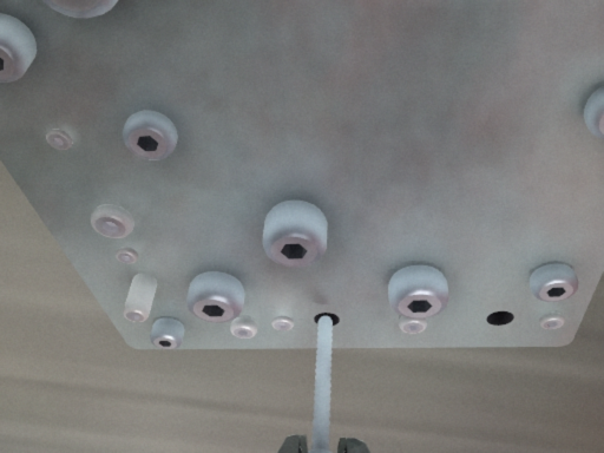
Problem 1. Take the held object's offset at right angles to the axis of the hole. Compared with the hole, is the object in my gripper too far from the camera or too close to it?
It's too close to the camera.
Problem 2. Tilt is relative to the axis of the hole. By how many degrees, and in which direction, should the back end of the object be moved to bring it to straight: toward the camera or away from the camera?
18°, away from the camera
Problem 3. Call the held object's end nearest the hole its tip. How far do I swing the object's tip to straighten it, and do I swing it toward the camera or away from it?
18°, toward the camera
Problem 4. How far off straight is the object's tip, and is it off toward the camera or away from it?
18°, away from the camera
